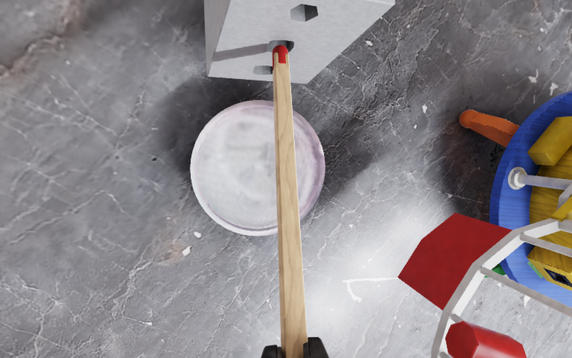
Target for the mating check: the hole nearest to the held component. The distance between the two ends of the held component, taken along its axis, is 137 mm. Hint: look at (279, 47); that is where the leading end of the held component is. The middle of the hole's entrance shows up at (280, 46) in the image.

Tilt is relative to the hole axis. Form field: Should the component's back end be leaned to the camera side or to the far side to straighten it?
The back end should be leaned 26° to the far side.

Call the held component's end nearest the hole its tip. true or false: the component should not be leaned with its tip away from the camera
true

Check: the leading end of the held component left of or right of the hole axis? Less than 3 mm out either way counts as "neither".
neither

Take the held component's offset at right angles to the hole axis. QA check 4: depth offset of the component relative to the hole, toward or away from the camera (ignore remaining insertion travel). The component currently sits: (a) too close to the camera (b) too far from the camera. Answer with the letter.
a
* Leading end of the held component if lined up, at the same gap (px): (280, 49)
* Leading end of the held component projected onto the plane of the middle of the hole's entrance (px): (279, 44)
